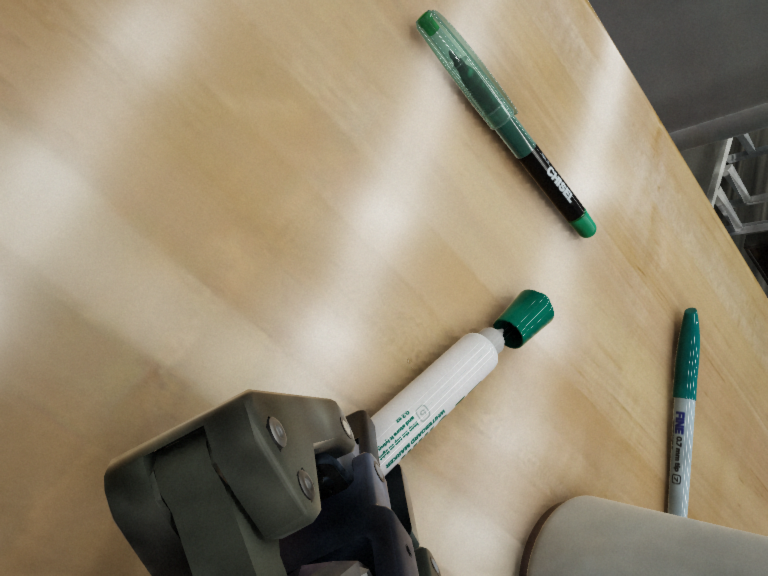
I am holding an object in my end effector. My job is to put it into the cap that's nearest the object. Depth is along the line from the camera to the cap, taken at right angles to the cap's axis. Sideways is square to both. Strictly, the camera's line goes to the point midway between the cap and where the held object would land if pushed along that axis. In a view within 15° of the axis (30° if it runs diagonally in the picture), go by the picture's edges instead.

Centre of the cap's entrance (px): x=507, y=334
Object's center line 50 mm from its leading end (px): x=426, y=401
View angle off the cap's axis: 52°
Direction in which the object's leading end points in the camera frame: [0.68, -0.49, 0.54]

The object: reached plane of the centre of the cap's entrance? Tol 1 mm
Yes
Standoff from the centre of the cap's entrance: 0.3 mm
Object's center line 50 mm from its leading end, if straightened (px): x=426, y=403
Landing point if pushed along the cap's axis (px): x=503, y=329

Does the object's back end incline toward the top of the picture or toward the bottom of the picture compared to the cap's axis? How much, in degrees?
Up, 1°

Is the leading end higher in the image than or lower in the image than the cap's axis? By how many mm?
Higher, 2.8 mm

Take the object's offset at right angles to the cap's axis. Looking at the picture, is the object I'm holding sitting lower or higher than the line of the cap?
higher
